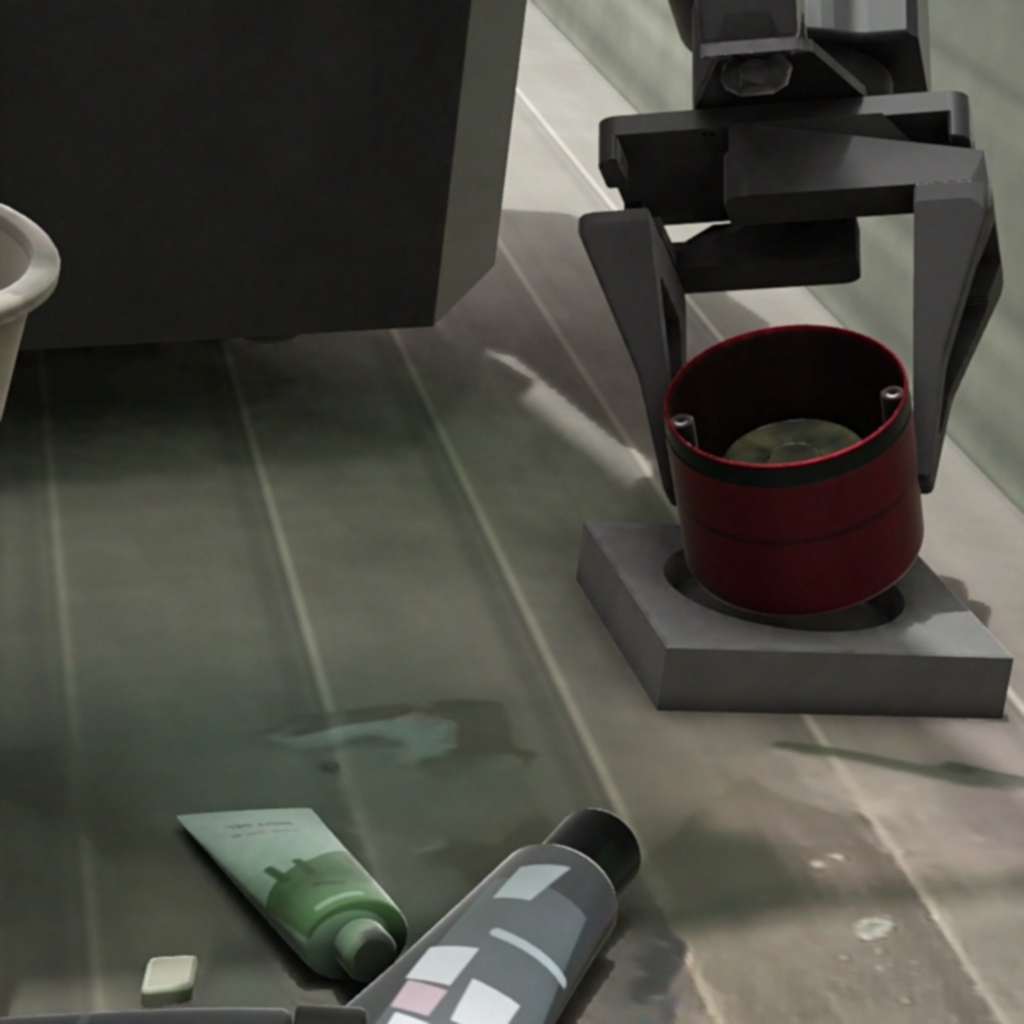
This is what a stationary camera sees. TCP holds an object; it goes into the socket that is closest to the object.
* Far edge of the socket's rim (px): (790, 545)
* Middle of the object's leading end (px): (804, 542)
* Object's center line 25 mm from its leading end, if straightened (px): (818, 456)

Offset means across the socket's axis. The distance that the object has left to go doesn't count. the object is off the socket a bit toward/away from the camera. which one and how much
toward, 1.4 mm

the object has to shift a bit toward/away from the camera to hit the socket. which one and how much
away, 1.4 mm

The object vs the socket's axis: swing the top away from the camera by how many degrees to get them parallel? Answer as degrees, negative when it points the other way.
20

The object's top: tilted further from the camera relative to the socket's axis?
No
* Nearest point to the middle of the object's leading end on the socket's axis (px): (791, 538)
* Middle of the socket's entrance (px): (783, 584)
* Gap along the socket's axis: 13.8 mm

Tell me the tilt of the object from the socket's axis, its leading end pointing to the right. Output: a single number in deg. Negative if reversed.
13

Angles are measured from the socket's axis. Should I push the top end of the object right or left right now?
Right
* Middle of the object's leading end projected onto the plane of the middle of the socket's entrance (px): (796, 588)
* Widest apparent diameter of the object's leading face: 239 px
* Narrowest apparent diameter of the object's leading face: 145 px
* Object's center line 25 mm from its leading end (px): (794, 469)
